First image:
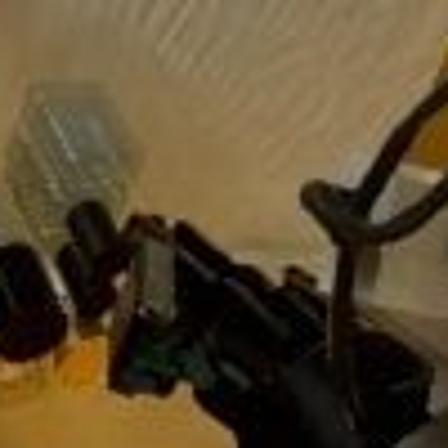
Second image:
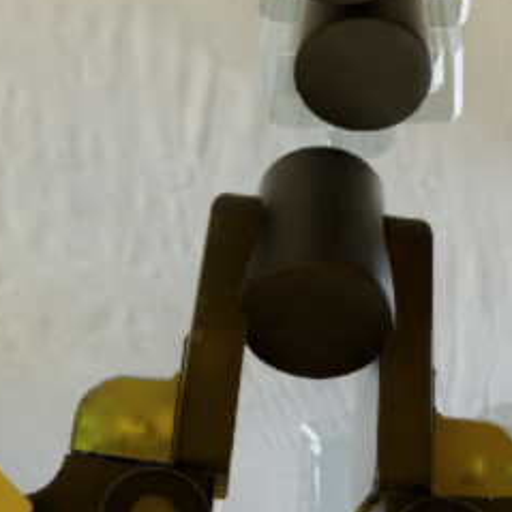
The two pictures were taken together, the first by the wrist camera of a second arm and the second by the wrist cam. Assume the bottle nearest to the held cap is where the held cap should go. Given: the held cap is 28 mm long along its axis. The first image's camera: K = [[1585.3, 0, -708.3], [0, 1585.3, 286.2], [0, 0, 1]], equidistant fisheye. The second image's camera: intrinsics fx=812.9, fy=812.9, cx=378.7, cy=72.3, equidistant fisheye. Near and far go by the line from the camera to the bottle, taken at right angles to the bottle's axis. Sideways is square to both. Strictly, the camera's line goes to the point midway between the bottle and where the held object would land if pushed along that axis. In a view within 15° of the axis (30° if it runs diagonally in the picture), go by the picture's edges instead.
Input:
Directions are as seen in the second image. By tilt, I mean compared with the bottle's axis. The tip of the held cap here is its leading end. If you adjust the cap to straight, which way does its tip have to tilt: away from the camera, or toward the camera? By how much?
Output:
Toward the camera, 10 degrees
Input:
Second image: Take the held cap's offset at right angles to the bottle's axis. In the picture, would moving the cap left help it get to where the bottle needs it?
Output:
No
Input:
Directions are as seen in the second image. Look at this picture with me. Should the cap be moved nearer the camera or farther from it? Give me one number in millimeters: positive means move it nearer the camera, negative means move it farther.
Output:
-0.8 mm
